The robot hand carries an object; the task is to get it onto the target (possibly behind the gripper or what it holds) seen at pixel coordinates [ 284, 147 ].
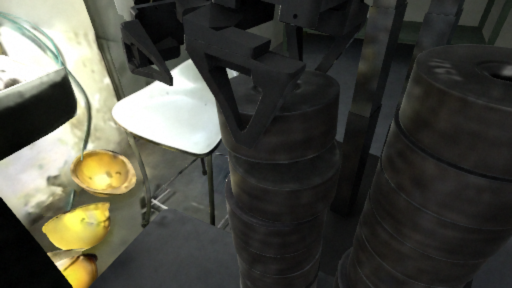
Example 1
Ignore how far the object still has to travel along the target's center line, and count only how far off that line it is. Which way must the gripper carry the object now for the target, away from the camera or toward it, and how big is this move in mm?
Toward the camera, 9.6 mm.
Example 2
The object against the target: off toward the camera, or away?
away
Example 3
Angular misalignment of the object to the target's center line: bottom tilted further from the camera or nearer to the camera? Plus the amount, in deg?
nearer, 5 deg
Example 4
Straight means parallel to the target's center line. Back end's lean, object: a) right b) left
b
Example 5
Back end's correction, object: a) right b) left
a
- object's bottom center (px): (278, 130)
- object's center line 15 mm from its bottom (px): (277, 115)
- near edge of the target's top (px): (283, 189)
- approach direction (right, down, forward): [0.03, 0.80, 0.61]
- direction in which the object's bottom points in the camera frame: [0.08, 0.85, 0.53]
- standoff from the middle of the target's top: 11.0 mm
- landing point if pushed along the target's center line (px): (277, 140)
